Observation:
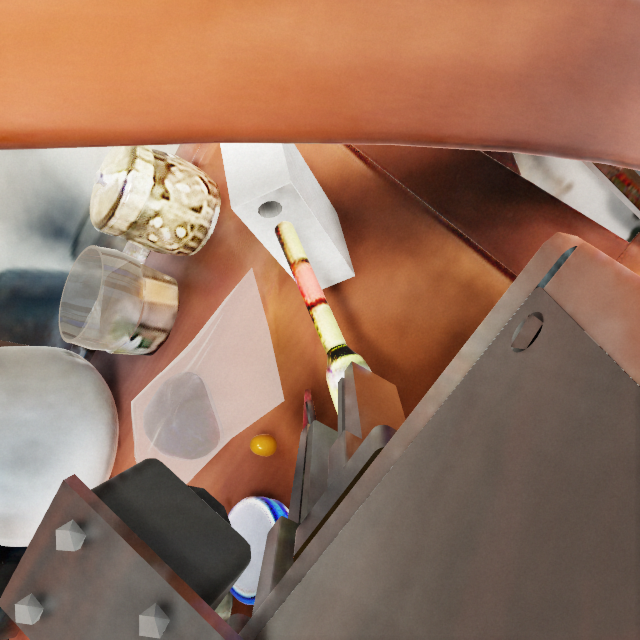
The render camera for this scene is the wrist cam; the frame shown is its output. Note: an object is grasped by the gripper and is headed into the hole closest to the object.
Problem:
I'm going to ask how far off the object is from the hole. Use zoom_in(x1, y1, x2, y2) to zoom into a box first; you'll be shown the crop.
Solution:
zoom_in(220, 130, 380, 290)
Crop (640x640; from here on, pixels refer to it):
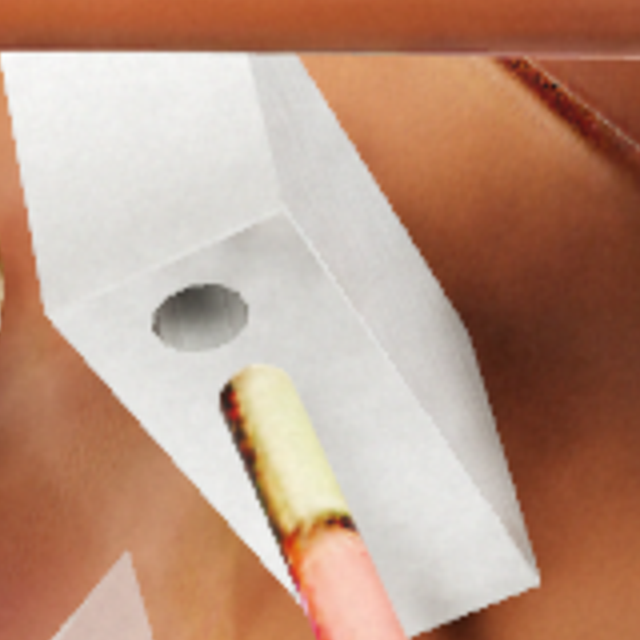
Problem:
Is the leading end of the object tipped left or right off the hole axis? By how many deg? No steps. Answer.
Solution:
Left, 8°
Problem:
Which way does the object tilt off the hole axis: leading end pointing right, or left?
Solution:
Left
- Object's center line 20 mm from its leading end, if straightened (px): (289, 557)
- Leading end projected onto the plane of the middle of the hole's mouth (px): (224, 270)
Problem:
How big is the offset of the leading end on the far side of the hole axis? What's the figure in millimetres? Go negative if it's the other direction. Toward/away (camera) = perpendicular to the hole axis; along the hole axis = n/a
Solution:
-5.8
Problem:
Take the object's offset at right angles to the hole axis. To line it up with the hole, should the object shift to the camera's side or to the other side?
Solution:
the other side
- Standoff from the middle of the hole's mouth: 13.8 mm
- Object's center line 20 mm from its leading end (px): (322, 549)
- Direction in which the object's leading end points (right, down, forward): [-0.35, -0.80, 0.48]
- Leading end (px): (249, 382)
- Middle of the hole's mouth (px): (200, 318)
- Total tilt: 8°
